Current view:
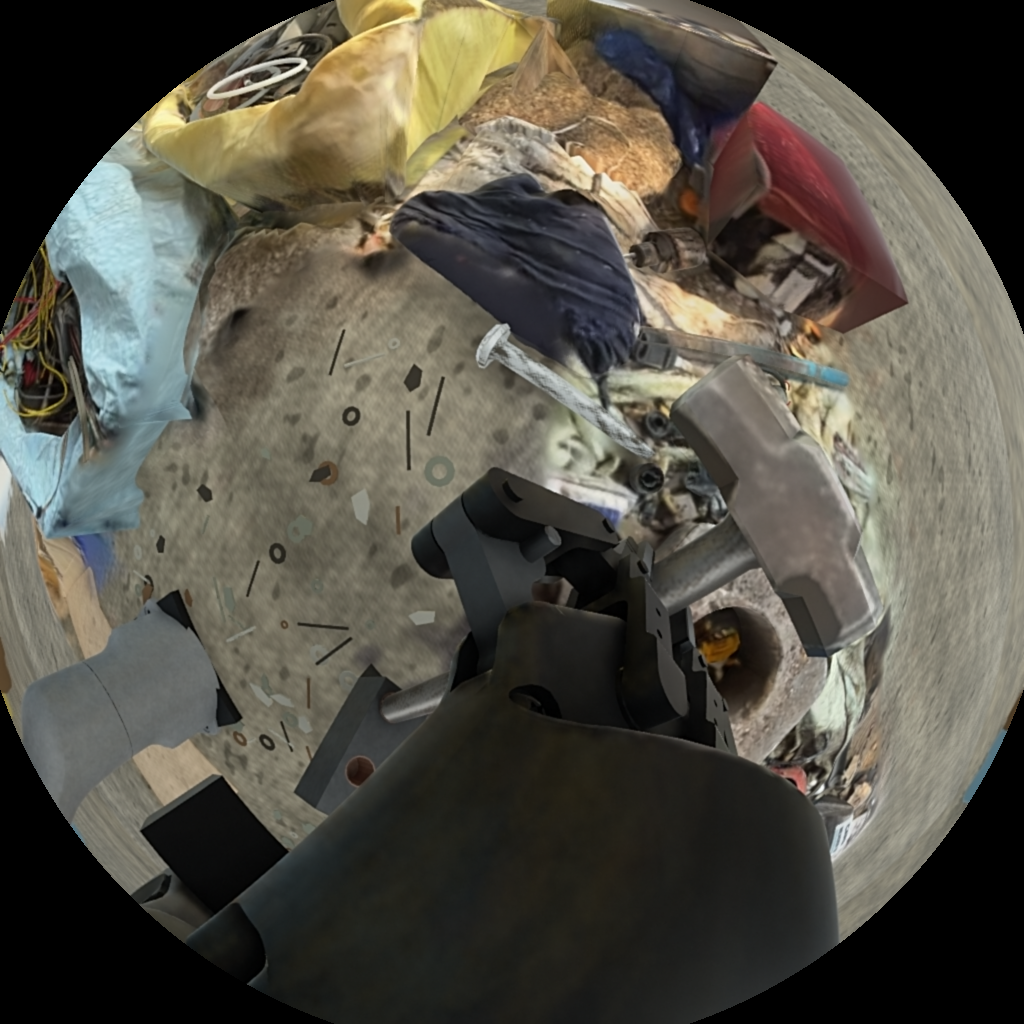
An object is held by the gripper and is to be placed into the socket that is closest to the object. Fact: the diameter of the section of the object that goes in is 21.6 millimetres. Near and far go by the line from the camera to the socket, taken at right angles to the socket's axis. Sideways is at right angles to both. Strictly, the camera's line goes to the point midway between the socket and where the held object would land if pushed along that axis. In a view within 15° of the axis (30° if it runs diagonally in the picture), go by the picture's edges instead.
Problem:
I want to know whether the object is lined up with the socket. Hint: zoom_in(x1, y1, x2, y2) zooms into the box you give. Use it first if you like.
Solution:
zoom_in(350, 660, 490, 800)
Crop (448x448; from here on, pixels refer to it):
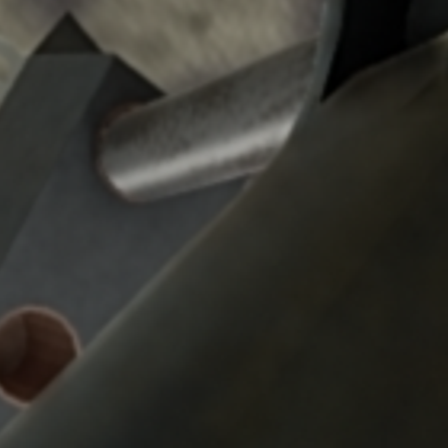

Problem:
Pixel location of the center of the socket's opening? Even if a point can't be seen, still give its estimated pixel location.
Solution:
(138, 152)

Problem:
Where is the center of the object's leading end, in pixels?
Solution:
(137, 157)

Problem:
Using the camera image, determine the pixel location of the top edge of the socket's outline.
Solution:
(140, 106)

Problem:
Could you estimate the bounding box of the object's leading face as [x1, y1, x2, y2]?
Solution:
[98, 115, 175, 199]

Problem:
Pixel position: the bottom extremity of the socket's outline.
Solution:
(138, 198)

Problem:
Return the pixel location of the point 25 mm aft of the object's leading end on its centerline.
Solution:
(190, 139)

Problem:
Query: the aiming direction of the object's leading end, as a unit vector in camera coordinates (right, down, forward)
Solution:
[-0.69, 0.54, 0.48]

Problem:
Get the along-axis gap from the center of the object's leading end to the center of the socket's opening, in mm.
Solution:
5 mm

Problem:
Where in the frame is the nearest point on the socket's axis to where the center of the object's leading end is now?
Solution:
(150, 153)

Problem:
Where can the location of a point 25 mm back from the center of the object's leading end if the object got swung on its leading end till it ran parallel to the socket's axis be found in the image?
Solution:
(199, 161)

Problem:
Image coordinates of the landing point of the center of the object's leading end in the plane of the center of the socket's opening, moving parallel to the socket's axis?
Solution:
(126, 156)

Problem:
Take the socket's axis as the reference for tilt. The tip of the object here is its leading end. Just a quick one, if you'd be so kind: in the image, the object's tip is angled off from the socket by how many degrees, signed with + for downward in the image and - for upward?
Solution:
+11°

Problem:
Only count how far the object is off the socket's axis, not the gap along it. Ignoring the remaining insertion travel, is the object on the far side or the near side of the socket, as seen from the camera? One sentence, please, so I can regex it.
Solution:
It is on the near side.

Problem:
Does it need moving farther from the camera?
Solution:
Yes.

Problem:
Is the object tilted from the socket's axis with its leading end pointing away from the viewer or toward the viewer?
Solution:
away
